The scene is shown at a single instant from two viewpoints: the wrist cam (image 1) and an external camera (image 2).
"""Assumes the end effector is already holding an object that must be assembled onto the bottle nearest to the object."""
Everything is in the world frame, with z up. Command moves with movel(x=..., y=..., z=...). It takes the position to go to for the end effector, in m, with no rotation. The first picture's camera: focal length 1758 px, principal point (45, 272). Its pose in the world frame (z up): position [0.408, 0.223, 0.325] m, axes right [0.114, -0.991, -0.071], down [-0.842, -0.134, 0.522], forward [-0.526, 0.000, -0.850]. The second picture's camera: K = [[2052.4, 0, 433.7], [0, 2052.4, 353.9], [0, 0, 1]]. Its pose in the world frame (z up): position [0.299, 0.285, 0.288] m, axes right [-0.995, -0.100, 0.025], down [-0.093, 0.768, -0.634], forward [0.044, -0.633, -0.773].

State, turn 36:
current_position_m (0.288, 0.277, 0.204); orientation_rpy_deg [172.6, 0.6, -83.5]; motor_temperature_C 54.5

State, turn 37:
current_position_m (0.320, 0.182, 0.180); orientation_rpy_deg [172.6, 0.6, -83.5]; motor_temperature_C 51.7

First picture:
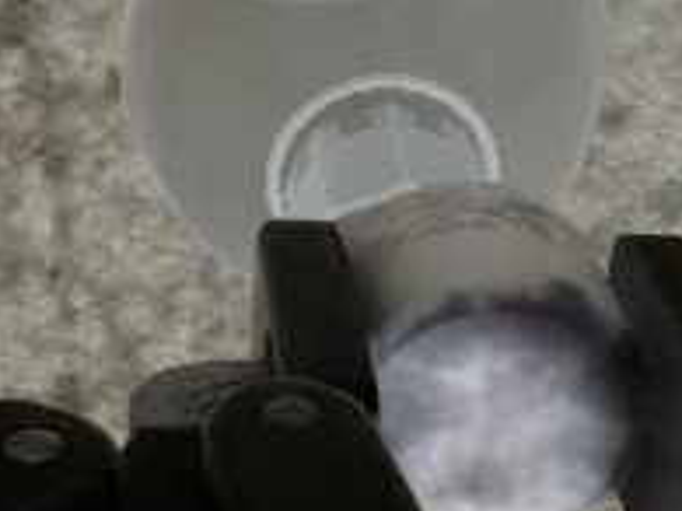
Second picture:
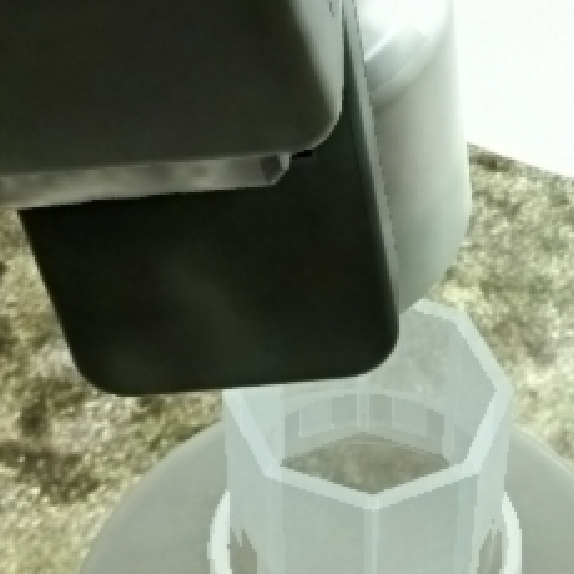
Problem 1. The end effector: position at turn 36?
(0.288, 0.277, 0.204)
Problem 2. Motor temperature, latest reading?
51.7 C
